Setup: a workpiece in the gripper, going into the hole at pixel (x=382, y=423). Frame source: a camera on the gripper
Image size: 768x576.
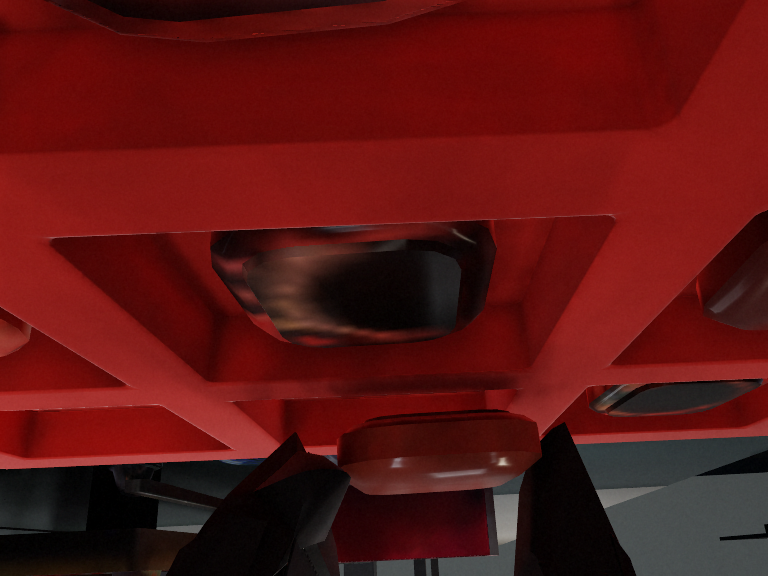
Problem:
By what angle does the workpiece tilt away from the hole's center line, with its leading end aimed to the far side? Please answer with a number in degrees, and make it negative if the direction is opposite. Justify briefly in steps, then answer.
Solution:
If it were straight, the workpiece would be seen about 80° from end-on
It's seen about 81° from end-on
Its rear end leans 81 - 80 = 1° to the far side, so its leading end points to the near side
So: -1

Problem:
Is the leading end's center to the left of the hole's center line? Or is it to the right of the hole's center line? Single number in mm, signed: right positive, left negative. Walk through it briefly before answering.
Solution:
Leading end at [432, 428], hole at [382, 423]
Gap along the axis ≈ 6.1 mm
Pushed straight in, it lands at [429, 395]
Its miss has a component of 49.0 px right
Scale that way ≈ 5.07 px/mm
Offset = 49.0 / 5.07 = 9.7 mm
So: 9.7

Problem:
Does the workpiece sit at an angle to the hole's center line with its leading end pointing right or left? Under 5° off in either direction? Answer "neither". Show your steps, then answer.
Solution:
Leading end at [432, 428]
10 mm back along its center line: [437, 487]
If it were straight, that would be at [436, 487]
The difference has a component of 1.0 px right
At about 5.85 px/mm, that's 1.0 / 5.85 = 0.2 mm
Its rear end leans asin(0.2 / 10) = 1° that way, so its leading end points left
So: neither

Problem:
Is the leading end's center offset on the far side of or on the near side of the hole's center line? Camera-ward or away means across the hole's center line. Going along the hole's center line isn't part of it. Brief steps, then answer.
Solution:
Leading end at [432, 428], hole at [382, 423]
Gap along the axis ≈ 6.1 mm
Pushed straight in, it lands at [429, 395]
Its miss has a component of 26.1 px to the near side
Scale that way ≈ 1.07 px/mm
Offset = 26.1 / 1.07 = 24.4 mm
So: near side
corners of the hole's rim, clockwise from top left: [231, 402], [527, 388], [489, 439], [278, 448]
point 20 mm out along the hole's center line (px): [386, 522]
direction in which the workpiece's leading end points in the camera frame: [-0.06, -0.93, 0.36]
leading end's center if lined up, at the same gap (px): [383, 452]
